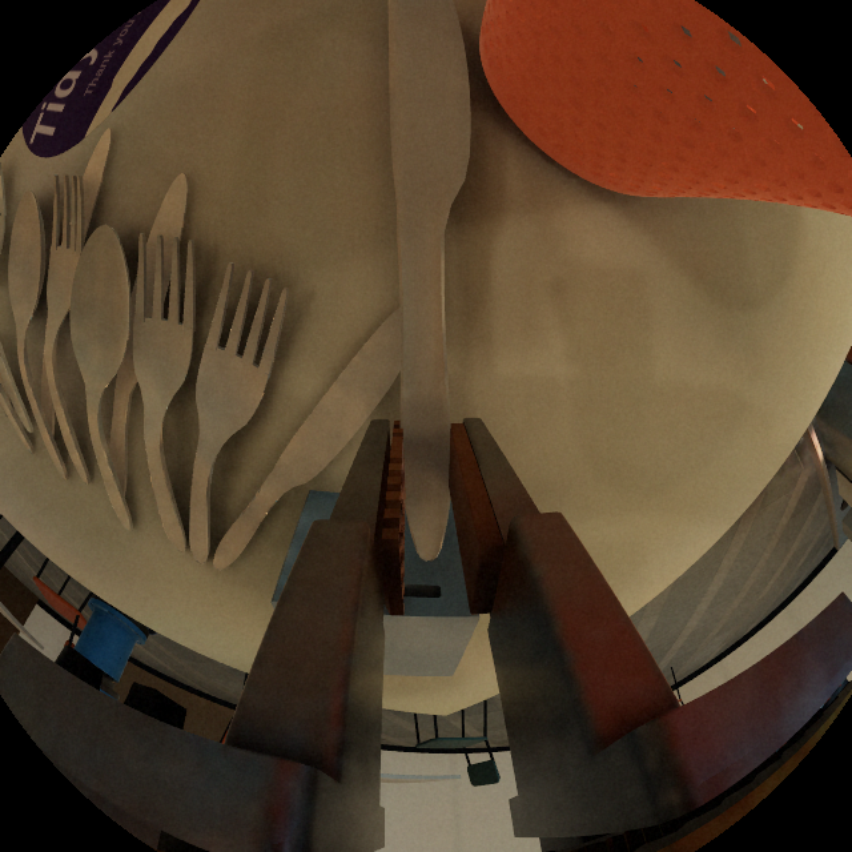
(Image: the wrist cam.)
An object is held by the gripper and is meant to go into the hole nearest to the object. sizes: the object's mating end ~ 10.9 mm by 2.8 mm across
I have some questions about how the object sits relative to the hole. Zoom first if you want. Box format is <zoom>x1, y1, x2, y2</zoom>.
<zoom>340, 420, 530, 610</zoom>
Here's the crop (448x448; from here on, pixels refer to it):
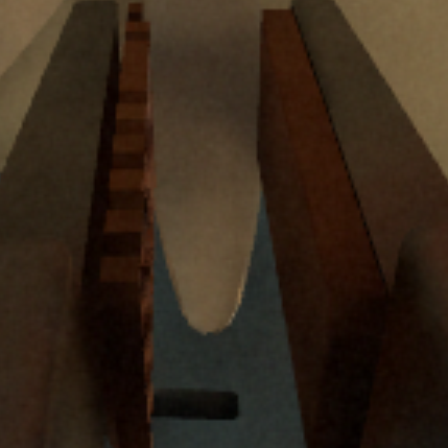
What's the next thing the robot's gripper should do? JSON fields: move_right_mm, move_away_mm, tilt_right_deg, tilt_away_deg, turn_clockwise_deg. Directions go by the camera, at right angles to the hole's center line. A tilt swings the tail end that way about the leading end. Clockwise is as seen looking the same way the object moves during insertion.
{"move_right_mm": -1.3, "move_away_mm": -3.3, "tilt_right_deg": 7, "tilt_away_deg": -5, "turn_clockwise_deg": 1}
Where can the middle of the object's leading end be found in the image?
(210, 326)
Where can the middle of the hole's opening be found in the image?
(186, 403)
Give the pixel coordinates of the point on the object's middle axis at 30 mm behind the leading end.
(203, 96)
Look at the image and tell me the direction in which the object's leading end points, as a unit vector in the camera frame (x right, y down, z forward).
[0.02, 0.92, 0.40]
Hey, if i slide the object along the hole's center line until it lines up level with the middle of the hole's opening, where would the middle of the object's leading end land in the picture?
(200, 383)
